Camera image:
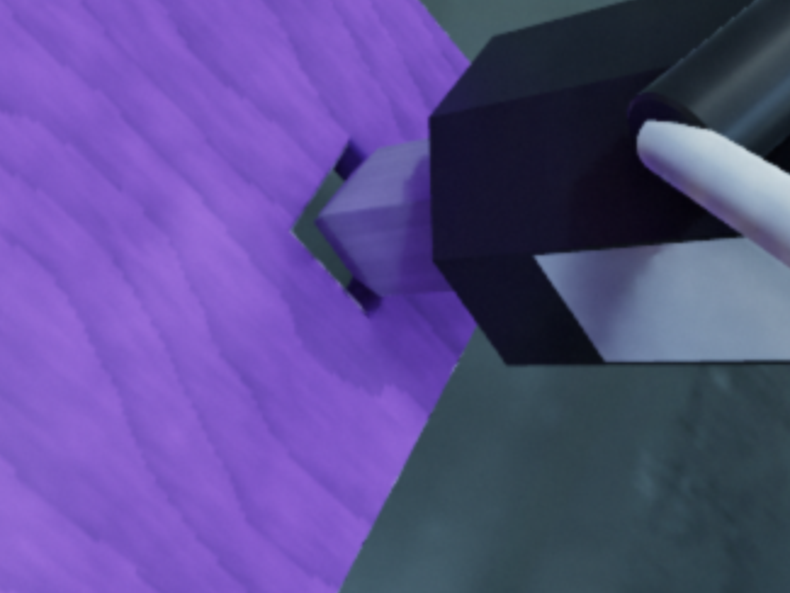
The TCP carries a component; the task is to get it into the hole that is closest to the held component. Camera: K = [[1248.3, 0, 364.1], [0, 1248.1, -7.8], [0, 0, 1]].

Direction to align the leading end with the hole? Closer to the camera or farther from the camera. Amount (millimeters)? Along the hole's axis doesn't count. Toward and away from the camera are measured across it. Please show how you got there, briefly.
Leading end at (352, 224), hole at (360, 225)
Gap along the axis ≈ 1.1 mm
Pushed straight in, it lands at (345, 225)
Its miss has a component of 15.1 px closer to the camera
Scale that way ≈ 7.97 px/mm
Offset = 15.1 / 7.97 = 1.9 mm
Final answer: Farther, 1.9 mm

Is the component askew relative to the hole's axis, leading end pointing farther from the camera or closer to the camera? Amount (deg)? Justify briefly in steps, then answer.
Leading end at (352, 224)
30 mm back along its center line: (599, 192)
If it were straight, that would be at (591, 191)
The difference has a component of 7.3 px farther from the camera
At about 8.24 px/mm, that's 7.3 / 8.24 = 0.9 mm
Its rear end leans asin(0.9 / 30) = 2° that way, so its leading end points closer to the camera
Final answer: Closer, 2 degrees
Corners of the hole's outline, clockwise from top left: (352, 140), (422, 220), (368, 312), (292, 230)
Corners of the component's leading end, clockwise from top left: (351, 165), (396, 227), (352, 285), (305, 221)
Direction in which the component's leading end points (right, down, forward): [-0.66, 0.22, 0.72]
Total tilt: 2 degrees
